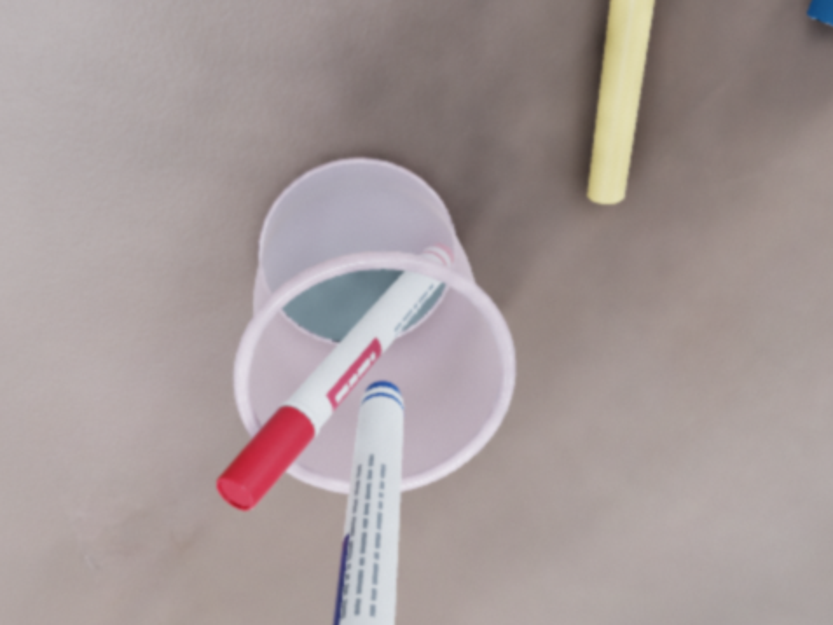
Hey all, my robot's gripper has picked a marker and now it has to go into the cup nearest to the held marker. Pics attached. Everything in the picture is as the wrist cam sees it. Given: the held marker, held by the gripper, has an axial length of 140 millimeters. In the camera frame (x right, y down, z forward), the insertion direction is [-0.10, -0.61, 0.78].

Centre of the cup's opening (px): (377, 389)
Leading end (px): (382, 395)
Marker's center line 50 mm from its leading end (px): (373, 502)
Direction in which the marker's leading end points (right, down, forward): [0.05, -0.63, 0.77]
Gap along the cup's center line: 4 mm
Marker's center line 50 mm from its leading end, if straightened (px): (401, 499)
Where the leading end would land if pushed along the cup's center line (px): (381, 388)
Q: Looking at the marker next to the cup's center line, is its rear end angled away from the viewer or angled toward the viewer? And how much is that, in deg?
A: 0°
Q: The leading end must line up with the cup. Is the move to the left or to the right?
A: Left
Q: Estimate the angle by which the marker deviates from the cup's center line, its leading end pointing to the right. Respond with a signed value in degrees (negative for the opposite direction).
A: +8
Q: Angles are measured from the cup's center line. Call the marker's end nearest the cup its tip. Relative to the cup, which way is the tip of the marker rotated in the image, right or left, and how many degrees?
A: Right, 8 degrees
